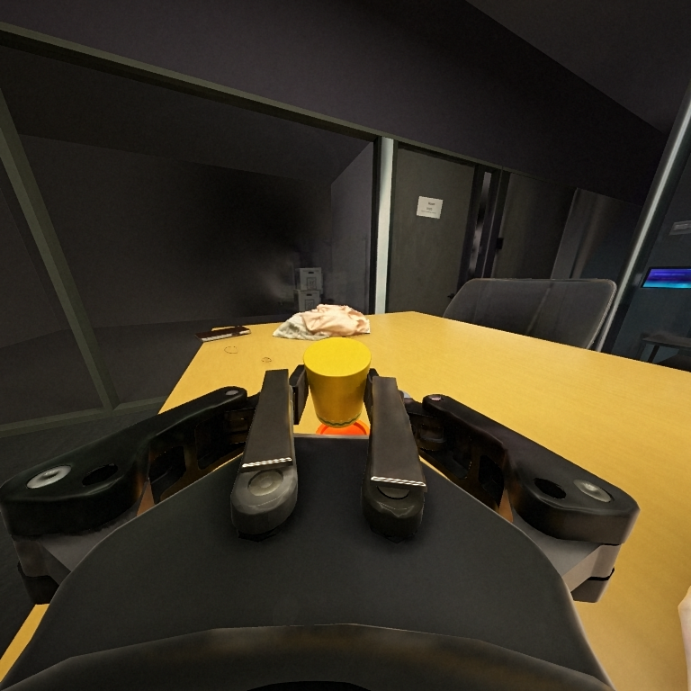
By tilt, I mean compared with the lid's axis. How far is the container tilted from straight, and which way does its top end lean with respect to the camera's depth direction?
14 degrees, top end toward the camera
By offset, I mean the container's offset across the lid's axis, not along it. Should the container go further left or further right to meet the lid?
right
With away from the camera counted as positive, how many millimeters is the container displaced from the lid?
-13 mm
